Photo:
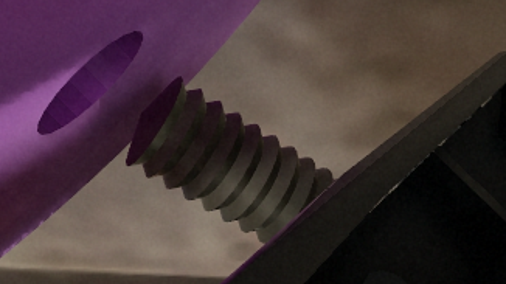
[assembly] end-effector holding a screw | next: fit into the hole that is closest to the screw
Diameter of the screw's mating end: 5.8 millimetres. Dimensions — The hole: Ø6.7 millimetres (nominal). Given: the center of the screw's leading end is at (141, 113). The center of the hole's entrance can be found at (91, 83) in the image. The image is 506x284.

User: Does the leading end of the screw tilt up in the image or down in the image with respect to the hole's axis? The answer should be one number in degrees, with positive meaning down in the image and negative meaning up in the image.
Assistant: 14

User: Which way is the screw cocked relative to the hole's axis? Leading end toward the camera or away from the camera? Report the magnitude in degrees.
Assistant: 19° toward

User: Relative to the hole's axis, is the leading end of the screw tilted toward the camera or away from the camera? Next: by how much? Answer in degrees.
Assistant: 19° toward
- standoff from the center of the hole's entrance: 1.5 mm

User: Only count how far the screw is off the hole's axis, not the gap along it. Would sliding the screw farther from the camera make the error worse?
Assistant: Yes

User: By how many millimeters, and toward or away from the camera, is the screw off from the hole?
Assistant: 6.7 mm away from the camera.
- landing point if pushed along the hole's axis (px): (122, 94)
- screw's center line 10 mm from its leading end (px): (286, 200)
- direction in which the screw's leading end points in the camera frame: [-0.80, -0.49, -0.34]
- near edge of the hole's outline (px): (77, 70)
